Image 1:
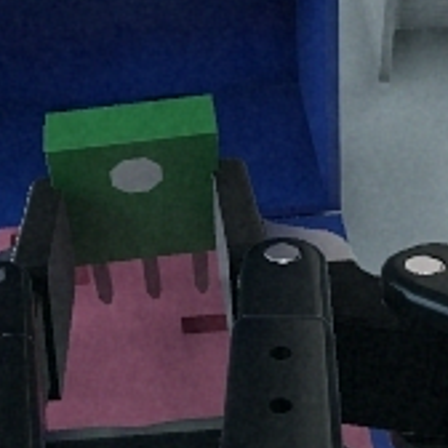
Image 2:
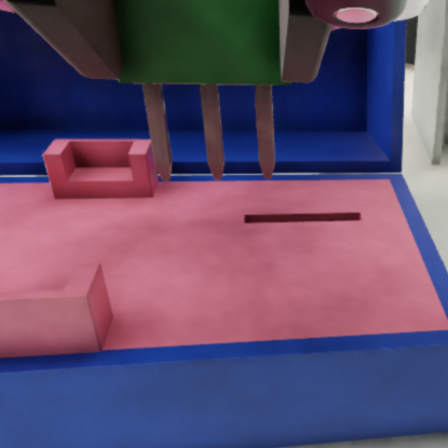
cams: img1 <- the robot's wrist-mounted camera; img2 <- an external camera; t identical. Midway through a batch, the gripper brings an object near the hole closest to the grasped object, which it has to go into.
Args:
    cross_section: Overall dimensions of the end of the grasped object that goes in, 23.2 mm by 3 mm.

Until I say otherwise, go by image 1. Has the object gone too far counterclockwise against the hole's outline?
Yes

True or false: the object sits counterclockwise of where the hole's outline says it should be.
True.

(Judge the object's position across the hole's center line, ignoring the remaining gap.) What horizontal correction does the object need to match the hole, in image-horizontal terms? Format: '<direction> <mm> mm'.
right 17.0 mm

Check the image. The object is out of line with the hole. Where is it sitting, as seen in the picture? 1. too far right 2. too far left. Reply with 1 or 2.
2

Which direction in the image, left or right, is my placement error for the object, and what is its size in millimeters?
Left, 17.0 mm

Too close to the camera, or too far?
Too far.

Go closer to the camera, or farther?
Closer.

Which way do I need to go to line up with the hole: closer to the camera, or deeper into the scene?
Closer to the camera.
